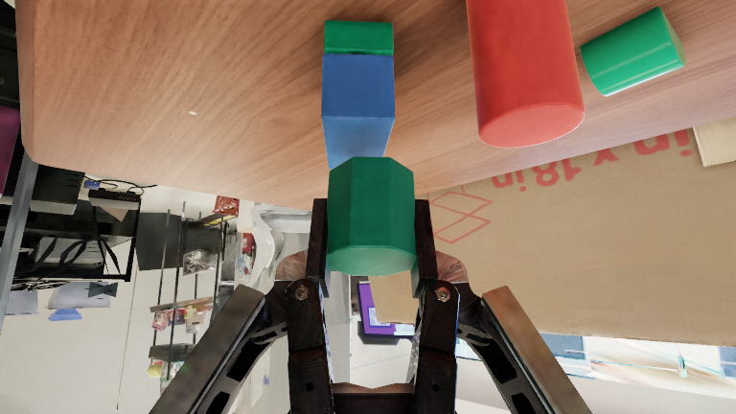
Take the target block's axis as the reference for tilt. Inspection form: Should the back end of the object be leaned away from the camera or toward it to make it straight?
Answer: The back end should be leaned 14° away from the camera.
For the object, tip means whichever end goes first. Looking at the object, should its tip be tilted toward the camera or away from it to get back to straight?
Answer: toward
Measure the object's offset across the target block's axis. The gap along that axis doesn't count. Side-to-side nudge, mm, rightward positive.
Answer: -6.9 mm
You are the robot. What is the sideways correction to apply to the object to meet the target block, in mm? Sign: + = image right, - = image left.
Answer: -6.9 mm
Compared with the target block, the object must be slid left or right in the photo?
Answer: Left
